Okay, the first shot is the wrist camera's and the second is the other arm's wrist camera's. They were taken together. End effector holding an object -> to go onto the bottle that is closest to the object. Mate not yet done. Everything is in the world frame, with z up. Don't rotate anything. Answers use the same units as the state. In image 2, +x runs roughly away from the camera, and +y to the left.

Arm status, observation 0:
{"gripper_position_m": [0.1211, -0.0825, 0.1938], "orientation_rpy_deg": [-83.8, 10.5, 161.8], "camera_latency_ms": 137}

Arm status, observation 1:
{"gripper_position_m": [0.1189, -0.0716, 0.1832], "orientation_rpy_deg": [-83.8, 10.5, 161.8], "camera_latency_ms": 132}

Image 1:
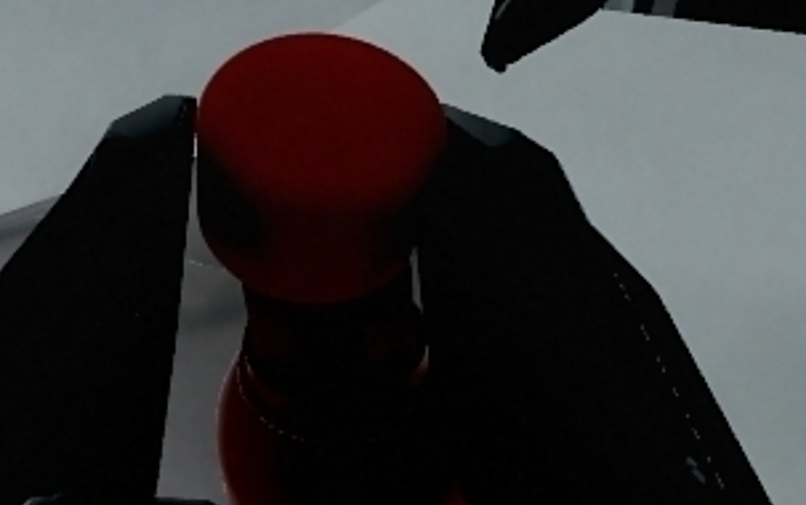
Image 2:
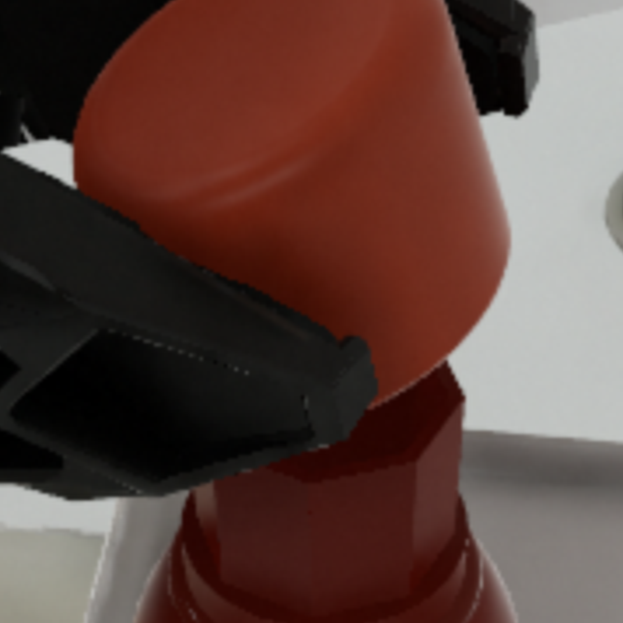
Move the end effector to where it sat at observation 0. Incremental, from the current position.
[0.0022, -0.0109, 0.0106]

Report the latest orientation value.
[-83.8, 10.5, 161.8]

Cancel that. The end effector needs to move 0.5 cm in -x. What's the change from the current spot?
[-0.0050, 0.0000, 0.0000]
